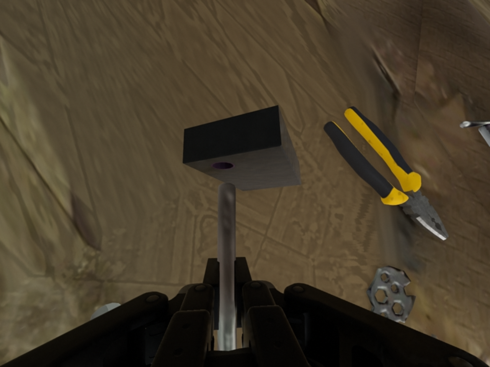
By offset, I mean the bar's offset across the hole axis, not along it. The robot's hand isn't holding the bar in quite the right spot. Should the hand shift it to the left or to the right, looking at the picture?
It should shift it to the left.
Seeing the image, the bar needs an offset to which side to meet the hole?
The left
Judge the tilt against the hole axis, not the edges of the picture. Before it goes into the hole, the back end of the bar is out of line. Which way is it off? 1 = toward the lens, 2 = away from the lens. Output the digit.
2
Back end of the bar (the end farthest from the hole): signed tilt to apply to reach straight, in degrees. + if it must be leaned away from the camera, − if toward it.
-7°
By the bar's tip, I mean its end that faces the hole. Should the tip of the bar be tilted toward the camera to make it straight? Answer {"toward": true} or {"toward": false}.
{"toward": false}
